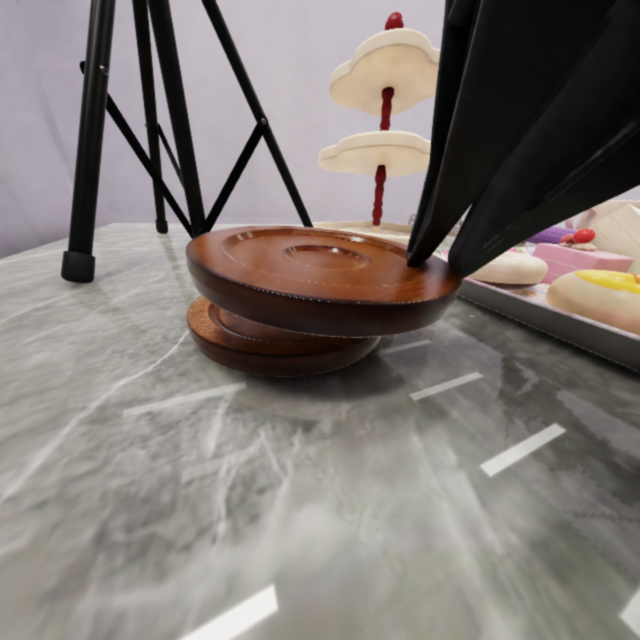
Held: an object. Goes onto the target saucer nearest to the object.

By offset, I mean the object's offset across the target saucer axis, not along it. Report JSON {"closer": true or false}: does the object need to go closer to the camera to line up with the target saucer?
{"closer": false}

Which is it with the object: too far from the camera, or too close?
Too close to the camera, 20.9 mm.

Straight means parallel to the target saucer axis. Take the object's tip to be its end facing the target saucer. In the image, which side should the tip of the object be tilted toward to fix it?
Right

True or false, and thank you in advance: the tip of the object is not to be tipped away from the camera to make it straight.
True

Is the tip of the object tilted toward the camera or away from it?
away

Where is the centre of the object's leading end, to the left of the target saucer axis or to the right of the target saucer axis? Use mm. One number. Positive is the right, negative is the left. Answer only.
17.1

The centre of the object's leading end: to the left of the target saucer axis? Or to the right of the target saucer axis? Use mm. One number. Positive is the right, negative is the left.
17.1
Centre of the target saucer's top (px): (291, 300)
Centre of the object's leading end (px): (323, 271)
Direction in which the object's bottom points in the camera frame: [-0.10, 0.86, 0.50]
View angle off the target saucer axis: 67°

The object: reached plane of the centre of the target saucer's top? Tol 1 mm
No
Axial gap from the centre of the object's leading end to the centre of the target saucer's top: 24.5 mm
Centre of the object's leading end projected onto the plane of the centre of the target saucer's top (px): (321, 317)
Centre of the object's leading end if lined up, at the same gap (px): (290, 260)
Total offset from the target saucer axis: 27.0 mm
